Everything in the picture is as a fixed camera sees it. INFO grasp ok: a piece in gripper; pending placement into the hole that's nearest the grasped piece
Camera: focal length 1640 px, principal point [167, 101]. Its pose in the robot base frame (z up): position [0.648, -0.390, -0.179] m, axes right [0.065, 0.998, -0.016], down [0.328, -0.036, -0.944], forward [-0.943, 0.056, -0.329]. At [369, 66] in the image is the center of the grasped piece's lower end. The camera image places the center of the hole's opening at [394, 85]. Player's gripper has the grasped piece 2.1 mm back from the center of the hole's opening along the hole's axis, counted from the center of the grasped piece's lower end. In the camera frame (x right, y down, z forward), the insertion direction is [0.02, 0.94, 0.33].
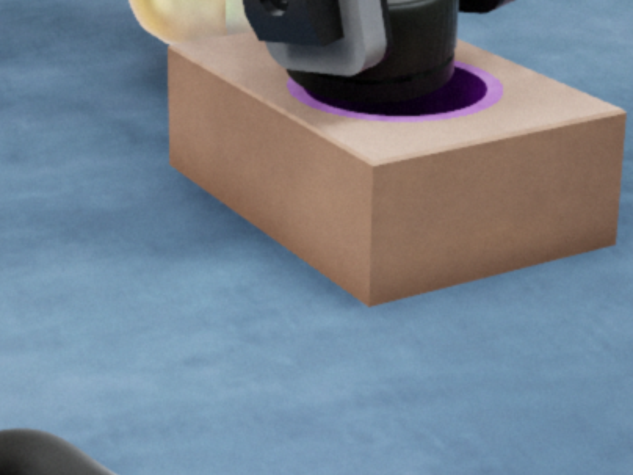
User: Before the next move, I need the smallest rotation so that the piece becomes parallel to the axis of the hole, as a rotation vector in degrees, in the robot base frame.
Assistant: [-2, -8, 0]

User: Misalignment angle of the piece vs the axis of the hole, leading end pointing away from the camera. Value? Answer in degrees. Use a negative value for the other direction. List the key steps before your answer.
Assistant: If it were straight, the piece would be seen about 72° from end-on
It's seen about 64° from end-on
Its upper end leans 72 - 64 = 8° toward the camera, so its leading end points away from the camera
So: 8

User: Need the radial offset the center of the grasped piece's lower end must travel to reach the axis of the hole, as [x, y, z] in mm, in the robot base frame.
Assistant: [4.4, 3.6, 0.0]

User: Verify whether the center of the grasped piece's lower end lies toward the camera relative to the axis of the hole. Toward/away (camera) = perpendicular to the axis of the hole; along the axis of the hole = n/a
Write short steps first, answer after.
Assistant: Leading end at [369, 66], hole at [394, 85]
Gap along the axis ≈ 2.1 mm
Pushed straight in, it lands at [368, 78]
Its miss has a component of 6.6 px away from the camera
Scale that way ≈ 1.84 px/mm
Offset = 6.6 / 1.84 = 3.6 mm
So: No

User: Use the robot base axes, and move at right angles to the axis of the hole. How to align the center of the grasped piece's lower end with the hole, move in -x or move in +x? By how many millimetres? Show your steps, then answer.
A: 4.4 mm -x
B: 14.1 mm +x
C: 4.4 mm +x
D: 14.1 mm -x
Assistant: Move right ≈ 4.4 mm, along [0.19, 0.98, 0.00]
Move away from the camera ≈ -3.6 mm, along [-0.98, 0.19, 0.00]
x: 4.4 × 0.19 + -3.6 × -0.98 = 4.4 mm
So: C

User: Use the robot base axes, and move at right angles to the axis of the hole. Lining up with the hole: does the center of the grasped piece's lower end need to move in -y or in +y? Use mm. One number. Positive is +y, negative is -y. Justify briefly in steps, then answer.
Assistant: Move right ≈ 4.4 mm, along [0.19, 0.98, 0.00]
Move away from the camera ≈ -3.6 mm, along [-0.98, 0.19, 0.00]
y: 4.4 × 0.98 + -3.6 × 0.19 = 3.6 mm
So: 3.6

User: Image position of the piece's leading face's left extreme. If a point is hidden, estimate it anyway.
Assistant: [285, 64]

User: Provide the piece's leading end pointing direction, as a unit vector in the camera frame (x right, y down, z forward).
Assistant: [0.04, 0.89, 0.45]
